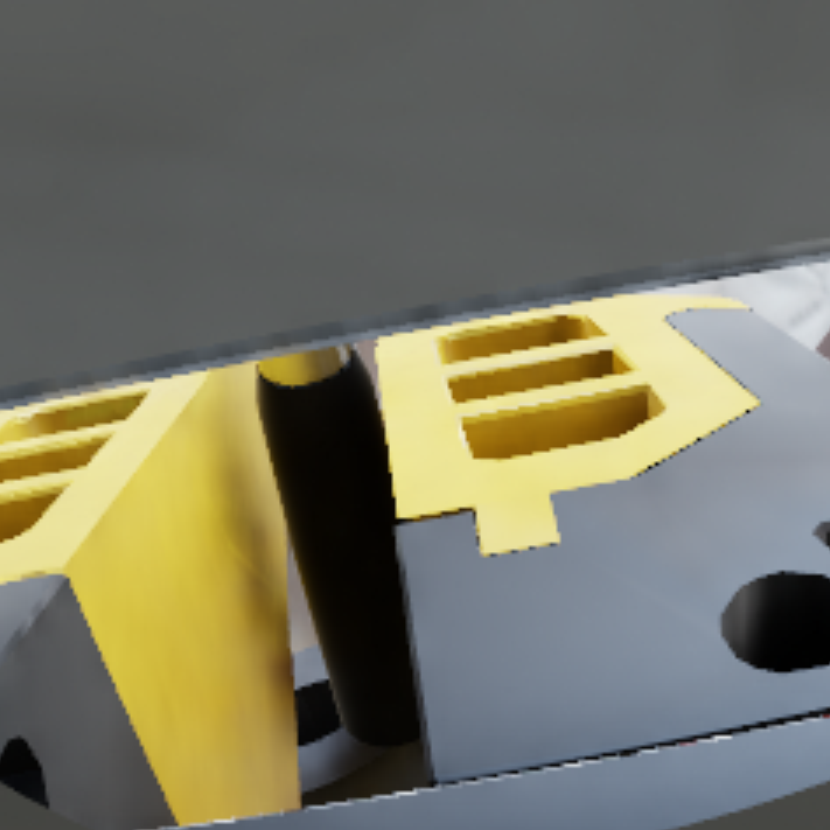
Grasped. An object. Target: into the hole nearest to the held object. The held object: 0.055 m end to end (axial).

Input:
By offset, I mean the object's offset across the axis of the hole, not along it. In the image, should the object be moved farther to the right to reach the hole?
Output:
No

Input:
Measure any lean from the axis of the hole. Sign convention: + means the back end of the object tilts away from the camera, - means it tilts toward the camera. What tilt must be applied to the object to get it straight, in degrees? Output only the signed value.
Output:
+18

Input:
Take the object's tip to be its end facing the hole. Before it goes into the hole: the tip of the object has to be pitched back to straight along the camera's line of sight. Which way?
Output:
Toward the lens

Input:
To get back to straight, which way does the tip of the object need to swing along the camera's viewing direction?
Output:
Toward the camera

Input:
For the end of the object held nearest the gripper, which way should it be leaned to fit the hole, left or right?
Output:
left

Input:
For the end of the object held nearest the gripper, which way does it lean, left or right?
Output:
right

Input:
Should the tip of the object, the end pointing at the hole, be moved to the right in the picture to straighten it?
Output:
Yes

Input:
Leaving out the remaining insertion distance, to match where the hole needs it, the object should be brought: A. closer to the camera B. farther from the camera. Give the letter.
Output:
B

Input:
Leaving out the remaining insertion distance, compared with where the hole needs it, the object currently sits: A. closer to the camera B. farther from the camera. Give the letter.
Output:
A
